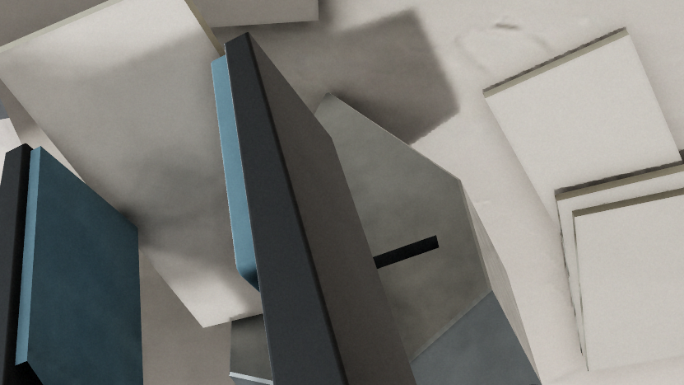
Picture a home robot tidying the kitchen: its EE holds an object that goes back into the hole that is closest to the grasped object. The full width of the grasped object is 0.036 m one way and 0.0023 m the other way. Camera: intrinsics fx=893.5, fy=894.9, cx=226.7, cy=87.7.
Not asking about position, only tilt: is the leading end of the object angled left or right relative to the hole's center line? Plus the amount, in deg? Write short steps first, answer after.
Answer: Leading end at (283, 303)
50 mm back along its center line: (149, 119)
If it were straight, that would be at (151, 116)
The difference has a component of 3.1 px left
At about 5.99 px/mm, that's 3.1 / 5.99 = 0.5 mm
Its rear end leans asin(0.5 / 50) = 1° that way, so its leading end points right
Answer: 1° right

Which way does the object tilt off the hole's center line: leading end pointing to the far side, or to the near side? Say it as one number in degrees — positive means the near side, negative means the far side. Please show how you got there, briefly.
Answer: Leading end at (283, 303)
50 mm back along its center line: (149, 119)
If it were straight, that would be at (151, 116)
The difference has a component of 0.7 px to the near side
At about 2.75 px/mm, that's 0.7 / 2.75 = 0.3 mm
Its rear end leans asin(0.3 / 50) = 0° that way
Answer: 0

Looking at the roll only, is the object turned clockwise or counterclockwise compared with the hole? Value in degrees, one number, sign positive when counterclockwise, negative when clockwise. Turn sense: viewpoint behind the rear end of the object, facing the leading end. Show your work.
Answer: Across its leading end, its midline runs from (204, 323) to (369, 282)
Matched to the hole, that would run from (202, 332) to (368, 273)
So it's rolled about 7° clockwise
Answer: -7
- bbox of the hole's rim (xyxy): [261, 234, 439, 308]
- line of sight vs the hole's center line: 48°
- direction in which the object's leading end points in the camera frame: [0.48, 0.73, 0.48]

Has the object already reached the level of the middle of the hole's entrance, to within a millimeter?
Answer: yes
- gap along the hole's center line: 0.8 mm
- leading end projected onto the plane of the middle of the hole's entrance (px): (285, 306)
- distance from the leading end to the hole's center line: 13.7 mm
